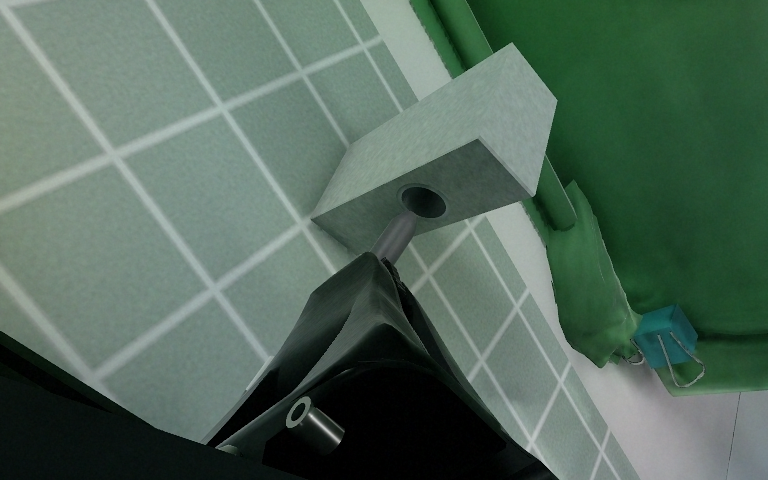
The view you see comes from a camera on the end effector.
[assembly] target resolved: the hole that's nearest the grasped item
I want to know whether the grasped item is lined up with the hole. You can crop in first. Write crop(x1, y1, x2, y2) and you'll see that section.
crop(370, 180, 470, 280)
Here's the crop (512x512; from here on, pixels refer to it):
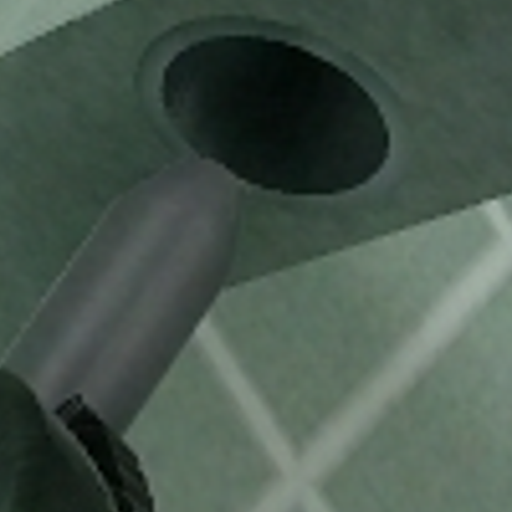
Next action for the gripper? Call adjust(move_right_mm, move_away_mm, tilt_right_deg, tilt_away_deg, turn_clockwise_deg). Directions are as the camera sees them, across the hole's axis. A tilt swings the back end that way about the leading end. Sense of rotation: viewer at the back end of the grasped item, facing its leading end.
adjust(1.9, -1.7, 11, -8, 0)
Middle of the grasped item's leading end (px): (215, 176)
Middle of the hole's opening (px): (273, 118)
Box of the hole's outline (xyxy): [161, 35, 389, 195]
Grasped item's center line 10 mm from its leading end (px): (124, 307)
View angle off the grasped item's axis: 63 degrees
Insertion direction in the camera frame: [0.34, -0.79, 0.52]
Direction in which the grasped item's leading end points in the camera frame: [0.53, -0.76, 0.38]
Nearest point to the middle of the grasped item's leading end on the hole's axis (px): (252, 173)
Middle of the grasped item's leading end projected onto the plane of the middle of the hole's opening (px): (237, 122)
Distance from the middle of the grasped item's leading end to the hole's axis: 3 mm
